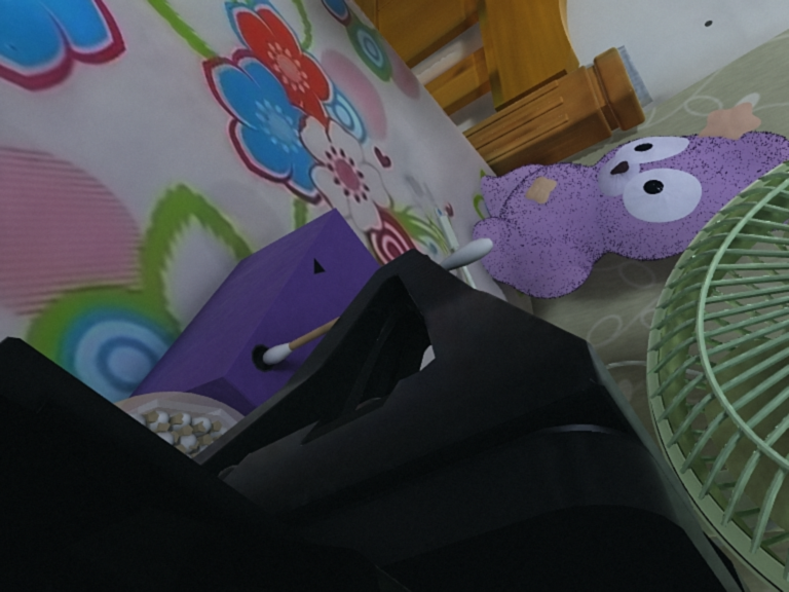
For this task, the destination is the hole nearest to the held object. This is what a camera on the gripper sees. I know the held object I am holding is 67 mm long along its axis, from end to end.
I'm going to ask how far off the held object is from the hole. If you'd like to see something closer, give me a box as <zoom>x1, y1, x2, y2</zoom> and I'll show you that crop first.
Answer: <zoom>220, 270, 360, 410</zoom>
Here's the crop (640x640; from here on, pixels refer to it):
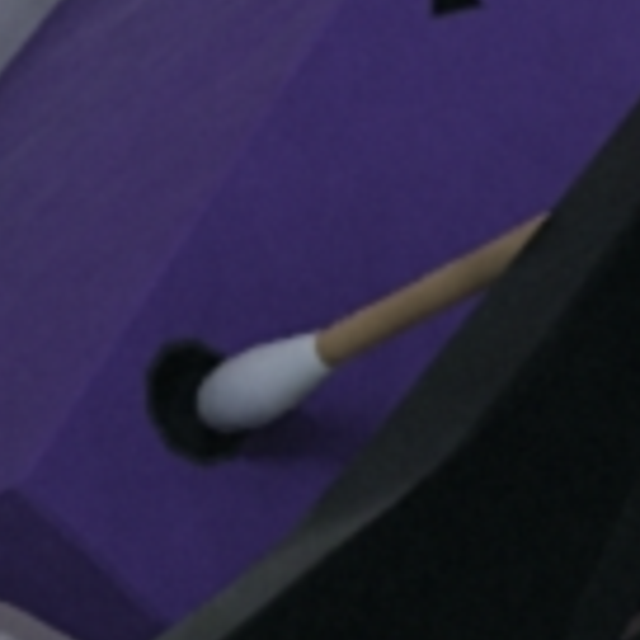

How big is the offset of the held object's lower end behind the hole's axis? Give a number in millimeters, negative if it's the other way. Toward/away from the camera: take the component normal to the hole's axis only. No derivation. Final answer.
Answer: -0.2

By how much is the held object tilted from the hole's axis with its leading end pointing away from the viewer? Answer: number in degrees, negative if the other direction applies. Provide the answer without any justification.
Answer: -6

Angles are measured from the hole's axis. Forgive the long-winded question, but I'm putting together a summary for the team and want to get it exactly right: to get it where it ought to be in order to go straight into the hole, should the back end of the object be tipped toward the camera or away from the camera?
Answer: Toward

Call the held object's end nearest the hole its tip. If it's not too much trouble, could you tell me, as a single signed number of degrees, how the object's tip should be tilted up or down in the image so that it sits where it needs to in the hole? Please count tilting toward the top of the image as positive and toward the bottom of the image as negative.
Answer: +5°

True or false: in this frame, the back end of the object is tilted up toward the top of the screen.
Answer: True

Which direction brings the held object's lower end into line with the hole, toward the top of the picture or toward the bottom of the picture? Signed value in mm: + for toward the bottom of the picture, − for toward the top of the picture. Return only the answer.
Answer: -0.7

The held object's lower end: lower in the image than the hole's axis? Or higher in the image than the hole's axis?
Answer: lower
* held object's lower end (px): (205, 413)
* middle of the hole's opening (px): (197, 402)
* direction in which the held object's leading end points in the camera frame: [-0.81, 0.42, 0.42]

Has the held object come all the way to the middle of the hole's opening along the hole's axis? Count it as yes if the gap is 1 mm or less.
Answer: yes
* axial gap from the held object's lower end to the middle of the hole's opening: 0.5 mm
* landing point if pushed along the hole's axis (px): (199, 415)
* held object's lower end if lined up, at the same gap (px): (203, 400)
